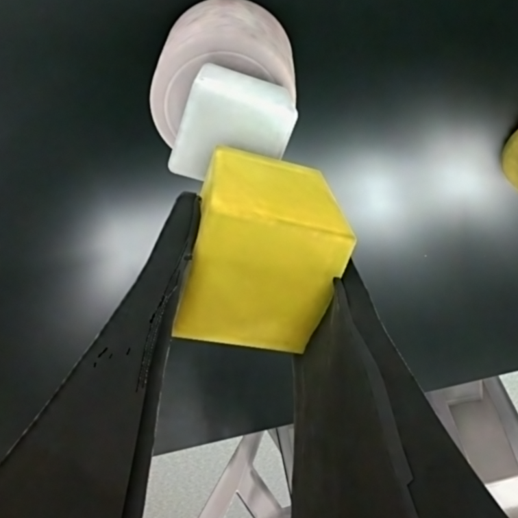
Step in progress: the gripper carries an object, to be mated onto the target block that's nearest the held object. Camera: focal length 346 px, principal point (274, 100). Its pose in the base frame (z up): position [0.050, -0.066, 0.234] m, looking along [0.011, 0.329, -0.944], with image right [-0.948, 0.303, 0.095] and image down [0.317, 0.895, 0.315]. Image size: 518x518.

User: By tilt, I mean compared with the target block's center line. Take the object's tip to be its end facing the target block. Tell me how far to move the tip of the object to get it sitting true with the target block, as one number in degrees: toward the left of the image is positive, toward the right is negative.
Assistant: -2°
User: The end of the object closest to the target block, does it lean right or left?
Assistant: It leans left.
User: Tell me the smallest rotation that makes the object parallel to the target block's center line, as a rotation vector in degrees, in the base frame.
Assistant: [-2, 2, 0]
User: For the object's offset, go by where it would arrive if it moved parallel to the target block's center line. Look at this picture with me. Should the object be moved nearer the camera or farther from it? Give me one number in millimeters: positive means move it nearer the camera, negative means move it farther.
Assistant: +20.2 mm
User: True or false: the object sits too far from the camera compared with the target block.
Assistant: True
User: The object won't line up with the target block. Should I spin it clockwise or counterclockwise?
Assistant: Spin it 2° clockwise.
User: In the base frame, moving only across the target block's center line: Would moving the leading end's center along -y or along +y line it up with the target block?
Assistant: -y
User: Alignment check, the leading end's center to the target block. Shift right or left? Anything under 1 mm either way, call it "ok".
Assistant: Left
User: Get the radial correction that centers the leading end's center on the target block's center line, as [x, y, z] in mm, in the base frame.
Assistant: [-0.7, -21.0, 0.0]
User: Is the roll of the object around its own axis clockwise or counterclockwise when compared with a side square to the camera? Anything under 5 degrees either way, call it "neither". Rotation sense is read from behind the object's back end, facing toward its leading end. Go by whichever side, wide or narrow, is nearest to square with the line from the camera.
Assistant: Clockwise
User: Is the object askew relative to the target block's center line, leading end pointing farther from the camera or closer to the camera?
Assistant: Farther
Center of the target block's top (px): (232, 144)
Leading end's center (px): (252, 205)
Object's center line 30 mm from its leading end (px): (261, 276)
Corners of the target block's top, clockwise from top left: (195, 80), (300, 114), (265, 199), (166, 173)
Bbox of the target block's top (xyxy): [166, 80, 300, 199]
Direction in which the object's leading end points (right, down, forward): [-0.12, -0.27, 0.96]
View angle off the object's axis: 33 degrees
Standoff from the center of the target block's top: 3.1 mm
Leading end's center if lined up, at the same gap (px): (232, 148)
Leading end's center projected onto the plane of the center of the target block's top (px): (252, 199)
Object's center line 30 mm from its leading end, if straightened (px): (257, 281)
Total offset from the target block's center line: 21.0 mm
